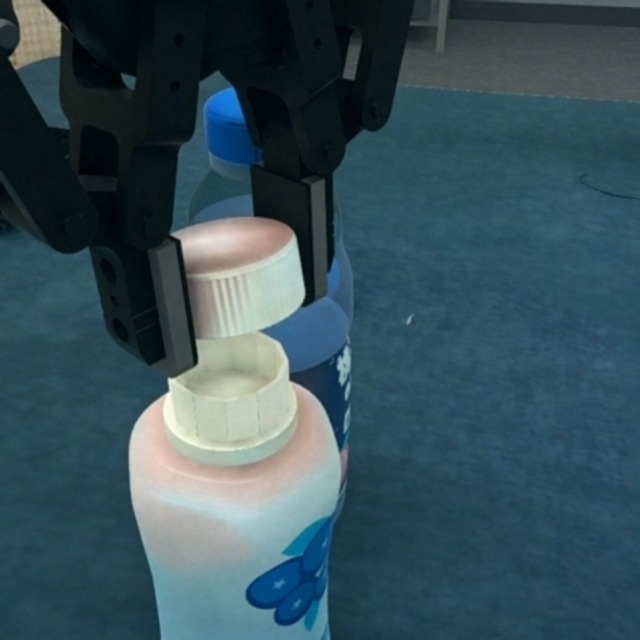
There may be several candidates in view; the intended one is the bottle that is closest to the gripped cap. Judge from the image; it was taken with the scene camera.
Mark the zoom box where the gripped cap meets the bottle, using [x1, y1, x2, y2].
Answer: [110, 210, 350, 450]
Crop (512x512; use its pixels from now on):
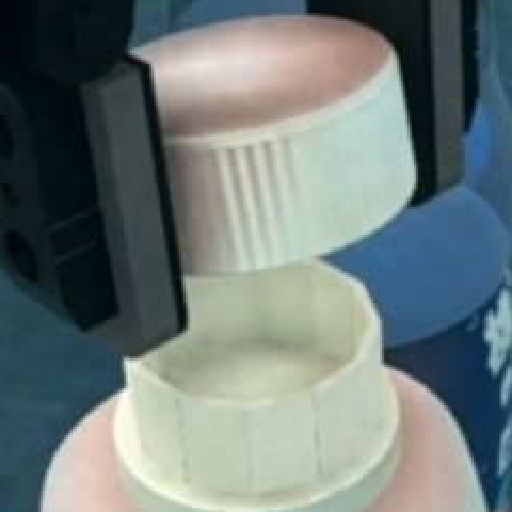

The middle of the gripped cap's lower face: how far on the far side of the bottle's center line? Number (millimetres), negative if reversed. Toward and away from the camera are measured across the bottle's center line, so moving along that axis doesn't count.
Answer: -2.0

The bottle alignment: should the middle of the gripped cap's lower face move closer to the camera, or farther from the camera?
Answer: Farther
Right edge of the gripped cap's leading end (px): x=416, y=174
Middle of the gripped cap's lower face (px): x=258, y=202
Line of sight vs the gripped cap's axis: 66 degrees
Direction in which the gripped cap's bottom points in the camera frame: [0.13, 0.89, 0.44]

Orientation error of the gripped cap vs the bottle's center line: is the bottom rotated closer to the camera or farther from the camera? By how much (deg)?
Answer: Closer, 10 degrees

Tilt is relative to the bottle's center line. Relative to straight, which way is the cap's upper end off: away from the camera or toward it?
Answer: Its upper end is off away from the camera.

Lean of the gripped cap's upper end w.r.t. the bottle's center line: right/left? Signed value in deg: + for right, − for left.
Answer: -6

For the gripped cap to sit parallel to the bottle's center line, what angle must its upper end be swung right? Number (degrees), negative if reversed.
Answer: 6
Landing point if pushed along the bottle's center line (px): x=267, y=333
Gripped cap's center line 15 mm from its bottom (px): x=236, y=91
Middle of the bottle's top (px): x=250, y=325
